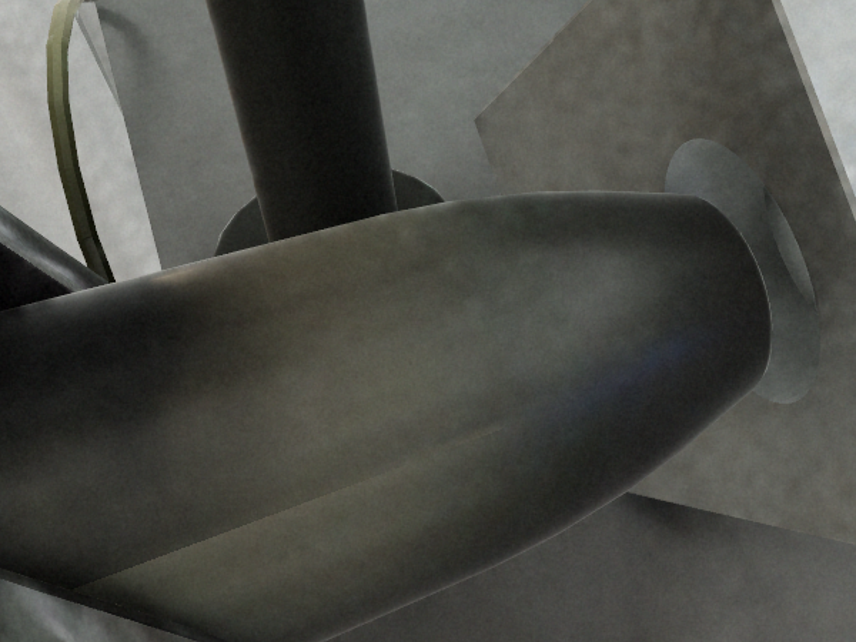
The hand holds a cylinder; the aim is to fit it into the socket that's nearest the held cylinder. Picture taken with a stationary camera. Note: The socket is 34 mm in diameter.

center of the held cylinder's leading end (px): (719, 290)
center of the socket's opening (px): (735, 271)
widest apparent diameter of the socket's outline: 282 px
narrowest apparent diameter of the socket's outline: 122 px
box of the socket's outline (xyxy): [664, 139, 820, 403]
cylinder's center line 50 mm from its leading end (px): (308, 431)
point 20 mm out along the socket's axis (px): (589, 330)
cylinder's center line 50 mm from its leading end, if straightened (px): (313, 458)
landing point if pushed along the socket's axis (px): (734, 284)
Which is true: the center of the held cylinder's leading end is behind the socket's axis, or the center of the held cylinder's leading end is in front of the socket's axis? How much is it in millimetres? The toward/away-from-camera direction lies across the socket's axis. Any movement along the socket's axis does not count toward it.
behind, 1.5 mm
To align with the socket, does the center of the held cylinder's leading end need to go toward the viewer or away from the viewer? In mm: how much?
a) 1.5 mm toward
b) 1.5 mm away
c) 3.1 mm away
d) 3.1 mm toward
a
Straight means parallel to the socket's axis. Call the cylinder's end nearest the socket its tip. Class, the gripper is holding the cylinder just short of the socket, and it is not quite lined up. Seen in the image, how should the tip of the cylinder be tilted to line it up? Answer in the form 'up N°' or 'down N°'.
up 3.1°
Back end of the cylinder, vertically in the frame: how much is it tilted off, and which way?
3.1°, up
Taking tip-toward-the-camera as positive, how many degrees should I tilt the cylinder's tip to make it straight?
3.7 degrees
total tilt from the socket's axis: 4.9 deg
